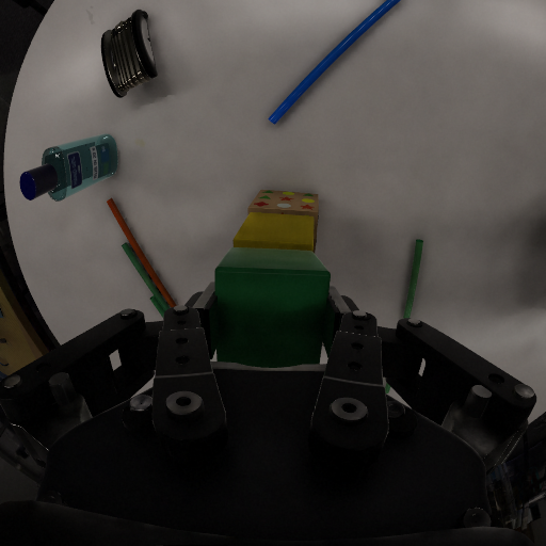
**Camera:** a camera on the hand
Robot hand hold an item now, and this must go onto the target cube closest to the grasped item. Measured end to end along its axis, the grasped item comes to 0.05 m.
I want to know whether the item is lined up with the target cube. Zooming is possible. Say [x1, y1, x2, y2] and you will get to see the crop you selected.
[190, 160, 410, 380]
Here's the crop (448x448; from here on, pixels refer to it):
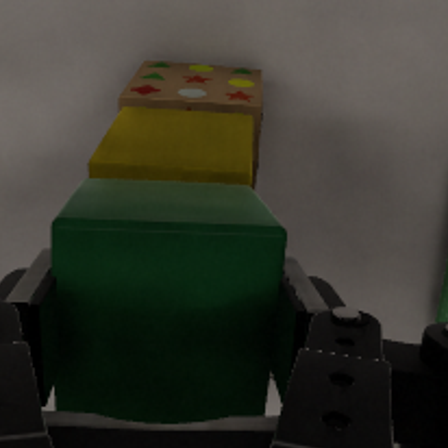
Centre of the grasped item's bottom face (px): (162, 261)
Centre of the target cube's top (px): (166, 237)
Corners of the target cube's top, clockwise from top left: (86, 160), (252, 172), (238, 307), (94, 292)
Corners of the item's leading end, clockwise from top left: (81, 176), (251, 184), (237, 338), (80, 332)
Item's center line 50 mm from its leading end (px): (165, 334)
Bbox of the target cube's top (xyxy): [86, 160, 252, 307]
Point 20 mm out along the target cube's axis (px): (156, 274)
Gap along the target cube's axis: 13.0 mm
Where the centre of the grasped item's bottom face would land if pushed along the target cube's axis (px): (169, 238)

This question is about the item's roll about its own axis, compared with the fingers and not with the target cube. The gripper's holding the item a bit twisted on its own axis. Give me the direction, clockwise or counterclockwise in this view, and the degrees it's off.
Clockwise, 2°

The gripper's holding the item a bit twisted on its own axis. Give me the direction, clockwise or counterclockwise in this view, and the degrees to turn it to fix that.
Counterclockwise, 2°

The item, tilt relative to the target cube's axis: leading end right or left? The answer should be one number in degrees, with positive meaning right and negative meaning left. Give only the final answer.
-5

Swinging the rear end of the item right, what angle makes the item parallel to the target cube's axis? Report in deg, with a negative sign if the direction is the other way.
-5

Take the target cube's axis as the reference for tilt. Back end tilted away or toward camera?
toward

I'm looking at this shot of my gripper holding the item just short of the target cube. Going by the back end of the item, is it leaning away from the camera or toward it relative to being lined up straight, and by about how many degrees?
Toward the camera, 18°

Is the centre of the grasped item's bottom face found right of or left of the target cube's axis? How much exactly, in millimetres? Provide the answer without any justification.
Right, 0.8 mm
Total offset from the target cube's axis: 0.8 mm
